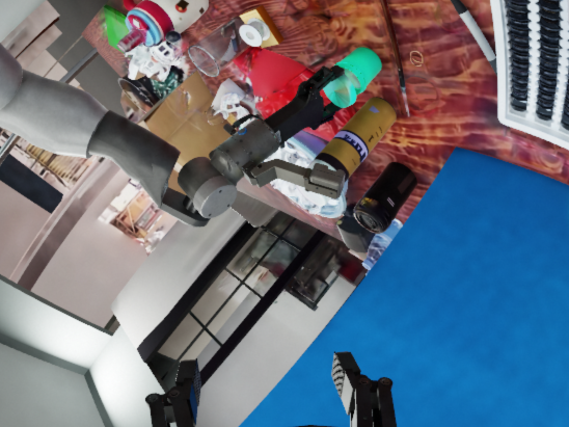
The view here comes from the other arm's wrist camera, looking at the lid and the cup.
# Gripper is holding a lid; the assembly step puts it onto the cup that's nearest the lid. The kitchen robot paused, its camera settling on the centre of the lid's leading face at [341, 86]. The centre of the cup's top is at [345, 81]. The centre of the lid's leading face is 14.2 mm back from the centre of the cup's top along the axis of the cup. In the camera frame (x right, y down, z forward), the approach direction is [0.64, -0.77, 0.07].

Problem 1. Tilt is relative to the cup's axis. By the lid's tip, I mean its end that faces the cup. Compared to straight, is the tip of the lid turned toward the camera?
Yes
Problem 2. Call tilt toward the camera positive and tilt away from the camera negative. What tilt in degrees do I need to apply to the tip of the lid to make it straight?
-6.2°
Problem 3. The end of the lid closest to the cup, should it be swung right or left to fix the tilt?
It should be swung left.
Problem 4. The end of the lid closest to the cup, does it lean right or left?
It leans right.
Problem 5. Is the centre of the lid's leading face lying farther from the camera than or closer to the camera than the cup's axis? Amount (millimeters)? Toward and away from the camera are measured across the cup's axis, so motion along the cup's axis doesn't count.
Hard to tell from this view: probably between 5.0 mm closer and 7.0 mm farther. I'd look again from closer, or from another side.
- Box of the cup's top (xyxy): [330, 65, 361, 95]
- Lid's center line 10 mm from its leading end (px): [336, 89]
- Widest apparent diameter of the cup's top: 37 px
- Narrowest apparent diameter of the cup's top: 22 px
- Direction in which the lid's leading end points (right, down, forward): [0.79, -0.61, 0.00]
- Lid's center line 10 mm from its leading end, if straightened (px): [338, 90]
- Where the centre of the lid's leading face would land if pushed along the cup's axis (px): [346, 82]
